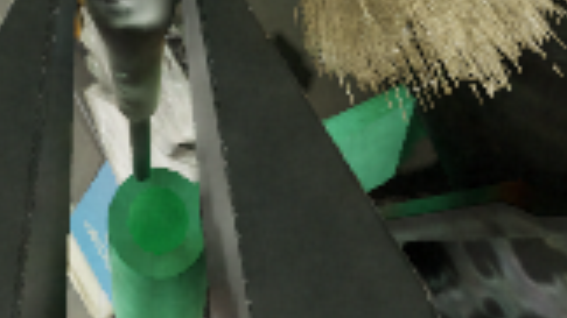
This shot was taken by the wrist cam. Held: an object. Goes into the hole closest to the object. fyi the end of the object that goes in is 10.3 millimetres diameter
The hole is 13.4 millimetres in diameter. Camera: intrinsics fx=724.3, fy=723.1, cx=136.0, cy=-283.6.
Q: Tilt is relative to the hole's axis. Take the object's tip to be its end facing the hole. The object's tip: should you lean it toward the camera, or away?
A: away

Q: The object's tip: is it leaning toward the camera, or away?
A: toward

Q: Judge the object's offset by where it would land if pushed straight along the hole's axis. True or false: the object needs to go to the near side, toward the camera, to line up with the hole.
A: True

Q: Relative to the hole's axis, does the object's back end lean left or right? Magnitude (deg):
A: left, 1 deg
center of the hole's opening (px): (158, 219)
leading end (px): (142, 171)
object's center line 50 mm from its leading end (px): (132, 5)
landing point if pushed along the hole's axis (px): (142, 181)
